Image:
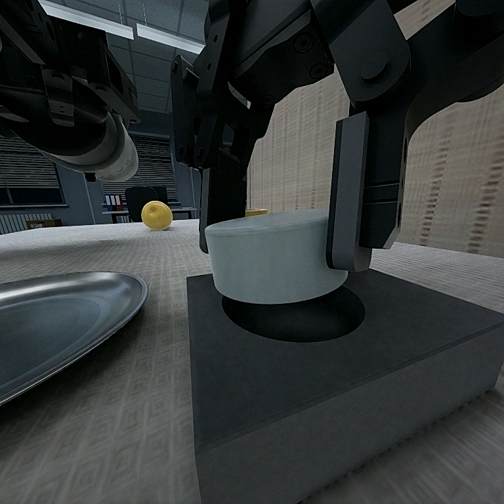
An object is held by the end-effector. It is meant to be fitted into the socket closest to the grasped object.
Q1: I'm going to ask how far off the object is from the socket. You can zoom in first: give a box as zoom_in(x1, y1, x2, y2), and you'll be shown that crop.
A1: zoom_in(160, 170, 430, 440)
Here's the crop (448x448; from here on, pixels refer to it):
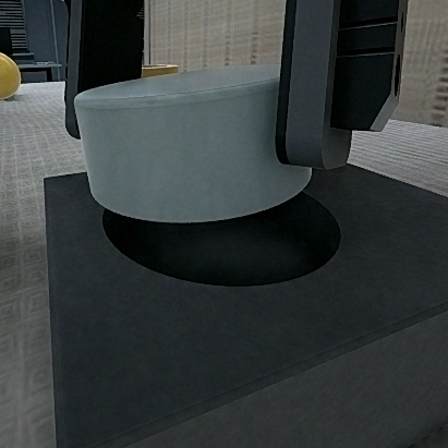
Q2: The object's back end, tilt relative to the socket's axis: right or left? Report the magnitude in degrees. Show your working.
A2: Bottom at (195, 169)
20 mm back along its center line: (186, 88)
If it were straight, that would be at (195, 87)
The difference has a component of 8.8 px left
At about 4.34 px/mm, that's 8.8 / 4.34 = 2.0 mm
Its back end leans asin(2.0 / 20) = 6° that way, so its bottom points right
So: 6 degrees left
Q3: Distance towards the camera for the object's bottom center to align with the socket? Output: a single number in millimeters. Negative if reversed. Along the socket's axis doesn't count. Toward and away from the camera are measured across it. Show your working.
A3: Bottom at (195, 169), socket at (213, 209)
Gap along the axis ≈ 9.0 mm
Pushed straight in, it lands at (195, 202)
Its miss has a component of 5.8 px away from the camera
Scale that way ≈ 1.84 px/mm
Offset = 5.8 / 1.84 = 3.2 mm
So: +3.2
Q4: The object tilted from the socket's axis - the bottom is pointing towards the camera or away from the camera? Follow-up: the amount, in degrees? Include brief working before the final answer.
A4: If it were straight, the object would be seen about 70° from end-on
It's seen about 69° from end-on
Its back end leans 70 - 69 = 1° towards the camera, so its bottom points away from the camera
So: 1 degree away
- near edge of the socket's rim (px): (217, 285)
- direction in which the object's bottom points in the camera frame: [0.13, 0.96, 0.25]
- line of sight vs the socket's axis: 63 degrees
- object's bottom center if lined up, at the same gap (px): (214, 174)
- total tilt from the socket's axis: 6 degrees
